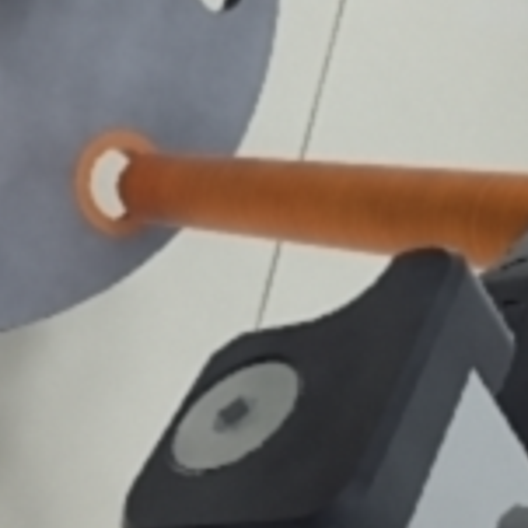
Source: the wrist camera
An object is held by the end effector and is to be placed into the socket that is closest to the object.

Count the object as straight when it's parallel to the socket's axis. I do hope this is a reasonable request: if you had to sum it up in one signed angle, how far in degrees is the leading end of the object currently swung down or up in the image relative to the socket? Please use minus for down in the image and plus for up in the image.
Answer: +5°
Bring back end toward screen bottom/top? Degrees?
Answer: Toward screen top, 5°
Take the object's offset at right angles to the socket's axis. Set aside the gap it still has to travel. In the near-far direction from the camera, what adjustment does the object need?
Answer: Move it nearer the camera.
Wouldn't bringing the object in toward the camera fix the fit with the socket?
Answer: Yes
